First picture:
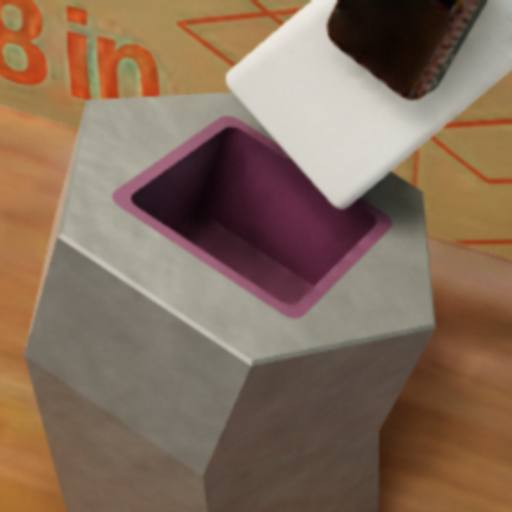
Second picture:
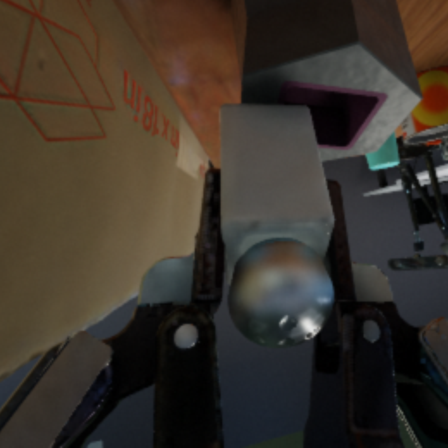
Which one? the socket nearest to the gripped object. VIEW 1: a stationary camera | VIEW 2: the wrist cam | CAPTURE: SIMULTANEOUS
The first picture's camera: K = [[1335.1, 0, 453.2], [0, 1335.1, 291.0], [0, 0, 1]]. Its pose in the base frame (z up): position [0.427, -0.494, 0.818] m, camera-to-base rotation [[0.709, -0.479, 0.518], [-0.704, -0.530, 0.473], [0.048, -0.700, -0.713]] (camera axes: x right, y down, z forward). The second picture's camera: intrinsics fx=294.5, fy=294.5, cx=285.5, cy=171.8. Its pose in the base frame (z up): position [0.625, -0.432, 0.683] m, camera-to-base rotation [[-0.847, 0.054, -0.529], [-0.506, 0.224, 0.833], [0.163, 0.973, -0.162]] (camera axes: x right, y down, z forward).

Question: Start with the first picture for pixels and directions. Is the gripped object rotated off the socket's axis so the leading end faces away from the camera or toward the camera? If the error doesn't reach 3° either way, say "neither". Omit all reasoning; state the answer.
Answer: Away

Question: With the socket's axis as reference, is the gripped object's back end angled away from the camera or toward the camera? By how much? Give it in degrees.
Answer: Toward, 10°

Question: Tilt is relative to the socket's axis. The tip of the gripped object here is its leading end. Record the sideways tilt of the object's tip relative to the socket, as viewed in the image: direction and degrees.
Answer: Left, 22°

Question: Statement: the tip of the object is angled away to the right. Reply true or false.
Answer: false

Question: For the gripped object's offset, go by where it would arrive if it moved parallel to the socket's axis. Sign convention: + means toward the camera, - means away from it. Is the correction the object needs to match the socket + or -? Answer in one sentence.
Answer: The correction is +.

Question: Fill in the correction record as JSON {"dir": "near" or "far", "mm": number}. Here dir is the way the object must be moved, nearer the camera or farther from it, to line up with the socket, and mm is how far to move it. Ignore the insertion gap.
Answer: {"dir": "near", "mm": 25.1}

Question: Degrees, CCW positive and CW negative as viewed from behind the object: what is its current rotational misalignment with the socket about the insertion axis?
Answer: 4°

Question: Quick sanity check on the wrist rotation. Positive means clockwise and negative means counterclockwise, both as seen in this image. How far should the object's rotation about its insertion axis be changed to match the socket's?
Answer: 4°

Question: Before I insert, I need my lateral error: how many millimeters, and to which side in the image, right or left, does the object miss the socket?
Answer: 3.4 mm, right

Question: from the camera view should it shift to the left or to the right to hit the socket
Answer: to the left

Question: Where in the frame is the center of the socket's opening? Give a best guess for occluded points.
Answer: (259, 210)

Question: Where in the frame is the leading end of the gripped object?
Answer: (319, 109)

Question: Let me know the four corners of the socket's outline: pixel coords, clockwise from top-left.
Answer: (125, 199), (231, 123), (381, 220), (291, 308)

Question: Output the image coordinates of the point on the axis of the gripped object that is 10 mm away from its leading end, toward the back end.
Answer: (349, 84)

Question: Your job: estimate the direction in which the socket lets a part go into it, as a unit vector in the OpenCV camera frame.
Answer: [-0.38, 0.69, 0.61]

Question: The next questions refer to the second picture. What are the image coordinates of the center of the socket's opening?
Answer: (322, 121)

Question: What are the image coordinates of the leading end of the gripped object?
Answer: (263, 141)

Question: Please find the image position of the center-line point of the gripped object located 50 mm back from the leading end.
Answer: (274, 235)

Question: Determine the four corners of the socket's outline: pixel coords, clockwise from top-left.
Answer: (288, 85), (381, 97), (347, 147), (274, 140)

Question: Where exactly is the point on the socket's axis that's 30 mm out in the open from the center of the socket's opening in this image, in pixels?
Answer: (327, 182)

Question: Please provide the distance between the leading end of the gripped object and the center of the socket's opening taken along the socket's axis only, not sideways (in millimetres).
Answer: 10.5 mm

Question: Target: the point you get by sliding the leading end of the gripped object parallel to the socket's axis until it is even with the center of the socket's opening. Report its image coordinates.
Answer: (264, 121)

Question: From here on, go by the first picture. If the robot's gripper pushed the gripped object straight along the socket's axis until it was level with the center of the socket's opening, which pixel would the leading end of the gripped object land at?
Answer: (303, 148)

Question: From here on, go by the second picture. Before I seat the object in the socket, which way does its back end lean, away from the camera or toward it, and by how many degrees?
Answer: Toward the camera, by 23 degrees.

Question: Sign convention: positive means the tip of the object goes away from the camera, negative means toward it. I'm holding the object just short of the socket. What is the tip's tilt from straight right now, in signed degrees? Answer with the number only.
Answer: 23

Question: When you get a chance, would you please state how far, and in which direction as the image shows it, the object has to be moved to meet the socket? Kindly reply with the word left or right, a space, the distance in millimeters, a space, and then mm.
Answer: right 25.3 mm

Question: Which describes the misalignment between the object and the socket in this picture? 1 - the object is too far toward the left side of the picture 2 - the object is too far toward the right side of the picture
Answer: 1
